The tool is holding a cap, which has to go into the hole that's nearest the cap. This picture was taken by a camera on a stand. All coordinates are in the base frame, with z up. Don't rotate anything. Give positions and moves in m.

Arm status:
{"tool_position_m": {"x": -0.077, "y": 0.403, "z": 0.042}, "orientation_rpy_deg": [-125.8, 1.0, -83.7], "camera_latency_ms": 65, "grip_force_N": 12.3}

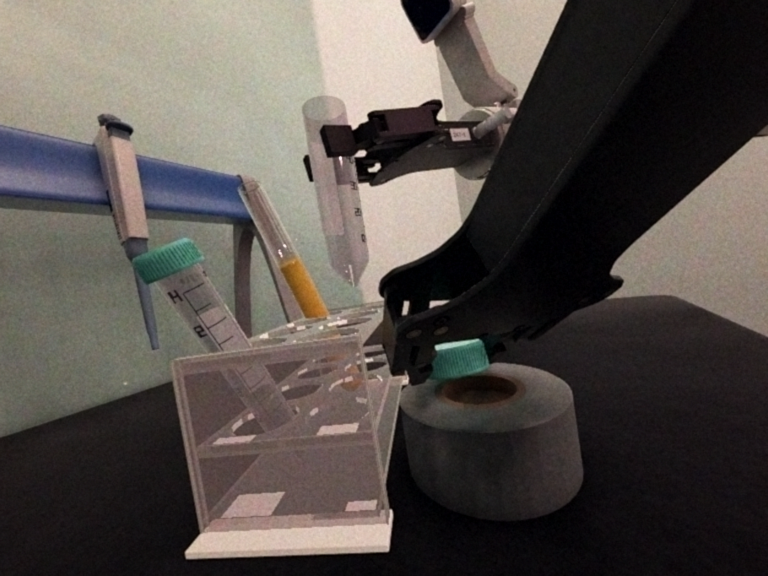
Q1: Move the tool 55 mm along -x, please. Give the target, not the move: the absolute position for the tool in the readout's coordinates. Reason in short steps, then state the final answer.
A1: Now at {"x": -0.077, "y": 0.403, "z": 0.042}
Move by {"x": -0.055, "y": 0.000, "z": 0.000}
x: -0.077 - 0.055 = -0.132
y: 0.403 + 0.000 = 0.403
z: 0.042 + 0.000 = 0.042
Answer: {"x": -0.132, "y": 0.403, "z": 0.042}
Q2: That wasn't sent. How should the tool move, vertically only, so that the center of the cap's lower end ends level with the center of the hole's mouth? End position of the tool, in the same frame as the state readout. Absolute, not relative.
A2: {"x": -0.077, "y": 0.403, "z": 0.036}
